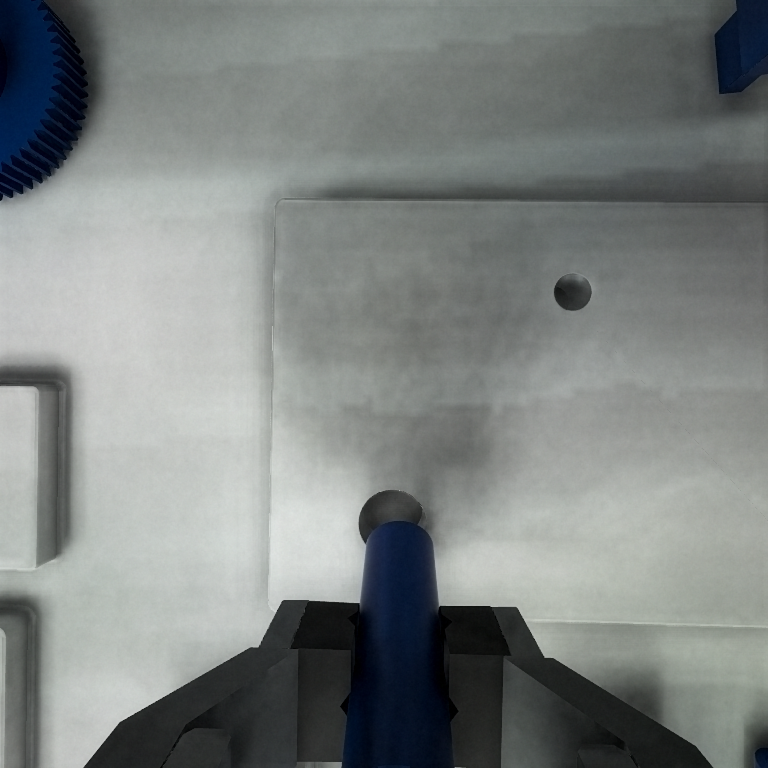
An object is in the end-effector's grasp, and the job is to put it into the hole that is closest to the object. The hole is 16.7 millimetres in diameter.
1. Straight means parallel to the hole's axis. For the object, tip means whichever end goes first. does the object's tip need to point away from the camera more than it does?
yes
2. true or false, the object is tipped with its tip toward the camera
true
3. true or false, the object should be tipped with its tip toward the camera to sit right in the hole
false
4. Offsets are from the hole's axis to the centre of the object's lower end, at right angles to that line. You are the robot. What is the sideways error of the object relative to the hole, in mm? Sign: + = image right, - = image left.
+1.7 mm
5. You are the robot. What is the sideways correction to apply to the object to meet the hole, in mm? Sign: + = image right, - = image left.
-1.7 mm
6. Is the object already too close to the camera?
No
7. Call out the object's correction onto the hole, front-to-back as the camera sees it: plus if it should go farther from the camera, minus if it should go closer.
-4.1 mm
